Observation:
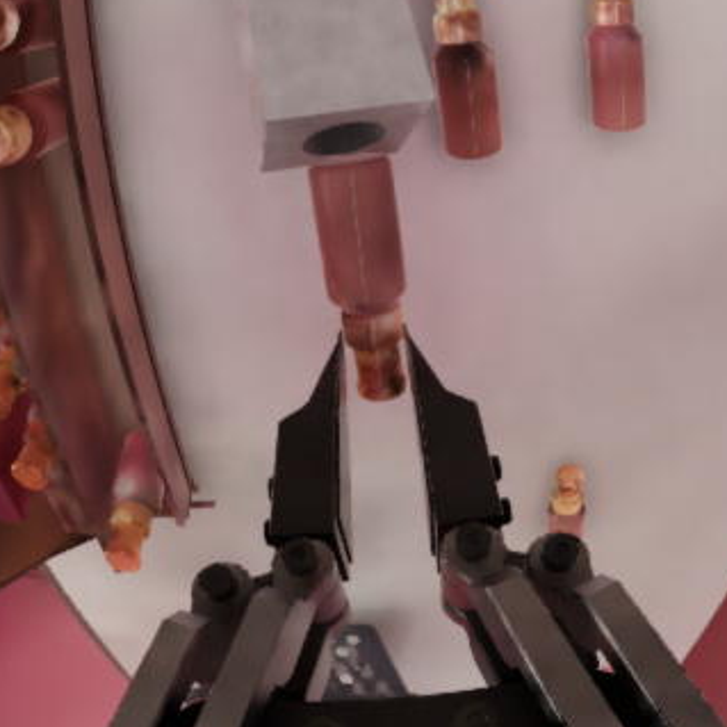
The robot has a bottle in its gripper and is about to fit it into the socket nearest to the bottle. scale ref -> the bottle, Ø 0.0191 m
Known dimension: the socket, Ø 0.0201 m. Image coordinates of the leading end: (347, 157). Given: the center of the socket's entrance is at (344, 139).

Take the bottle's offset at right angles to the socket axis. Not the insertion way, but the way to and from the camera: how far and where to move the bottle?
4.4 mm farther from the camera

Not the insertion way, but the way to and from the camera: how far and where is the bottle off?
4.4 mm too close to the camera

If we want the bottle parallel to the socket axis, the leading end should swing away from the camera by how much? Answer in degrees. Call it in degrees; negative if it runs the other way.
25

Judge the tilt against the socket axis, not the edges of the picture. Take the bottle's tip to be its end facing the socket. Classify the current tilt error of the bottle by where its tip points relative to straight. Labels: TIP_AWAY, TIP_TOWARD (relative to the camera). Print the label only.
TIP_TOWARD
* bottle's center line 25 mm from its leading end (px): (363, 264)
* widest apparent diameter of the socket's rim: 86 px
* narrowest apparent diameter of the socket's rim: 29 px
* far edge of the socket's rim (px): (346, 152)
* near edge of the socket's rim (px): (340, 124)
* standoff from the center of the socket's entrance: 5.9 mm
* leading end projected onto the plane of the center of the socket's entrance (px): (342, 133)
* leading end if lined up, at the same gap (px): (349, 163)
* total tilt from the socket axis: 26°
